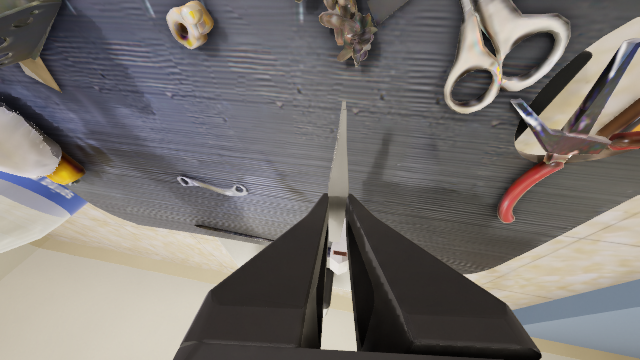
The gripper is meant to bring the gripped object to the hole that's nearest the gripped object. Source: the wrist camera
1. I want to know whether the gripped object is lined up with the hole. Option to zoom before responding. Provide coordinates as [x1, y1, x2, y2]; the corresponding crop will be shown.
[290, 200, 390, 300]
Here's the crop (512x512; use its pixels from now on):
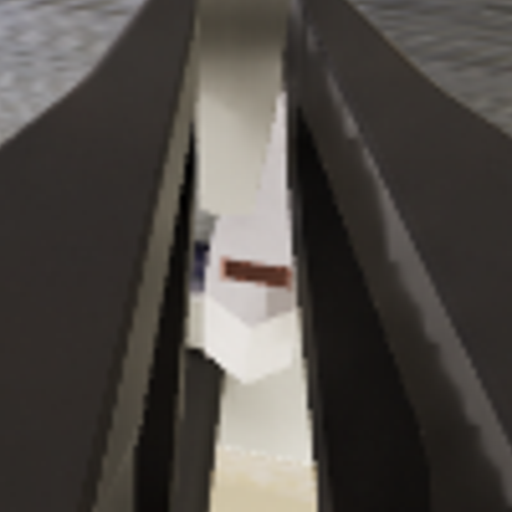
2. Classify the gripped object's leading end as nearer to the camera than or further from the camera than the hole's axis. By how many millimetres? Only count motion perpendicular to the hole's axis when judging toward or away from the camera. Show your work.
Leading end at x=228, y=208, hole at x=255, y=273
Gap along the axis ≈ 16.1 mm
Pushed straight in, it lands at x=226, y=253
Its miss has a component of 16.7 px further from the camera
Scale that way ≈ 5.96 px/mm
Offset = 16.7 / 5.96 = 2.8 mm
=> Further, 2.8 mm
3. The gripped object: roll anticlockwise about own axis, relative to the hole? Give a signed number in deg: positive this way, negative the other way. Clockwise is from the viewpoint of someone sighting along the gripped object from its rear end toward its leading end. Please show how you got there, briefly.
Across its leading end, its midline runs from x=202, y=207 to x=253, y=209
Matched to the hole, that would run from x=202, y=204 to x=253, y=212
So it's rolled about 7° anticlockwise
=> 7
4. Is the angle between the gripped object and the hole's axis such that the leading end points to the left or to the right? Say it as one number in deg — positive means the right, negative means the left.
-1
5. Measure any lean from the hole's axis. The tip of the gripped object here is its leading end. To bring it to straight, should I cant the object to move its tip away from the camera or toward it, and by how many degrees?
Tip toward the camera, 5°
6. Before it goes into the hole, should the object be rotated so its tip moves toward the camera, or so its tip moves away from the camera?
It should be rotated so its tip moves toward the camera.
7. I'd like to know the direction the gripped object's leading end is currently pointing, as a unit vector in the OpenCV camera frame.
[0.03, 0.62, 0.78]
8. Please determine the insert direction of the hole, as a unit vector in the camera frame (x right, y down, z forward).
[0.04, 0.69, 0.72]
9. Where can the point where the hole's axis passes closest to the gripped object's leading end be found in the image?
x=258, y=229
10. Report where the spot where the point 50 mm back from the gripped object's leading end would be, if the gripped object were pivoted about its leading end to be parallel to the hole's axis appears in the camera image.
x=235, y=11
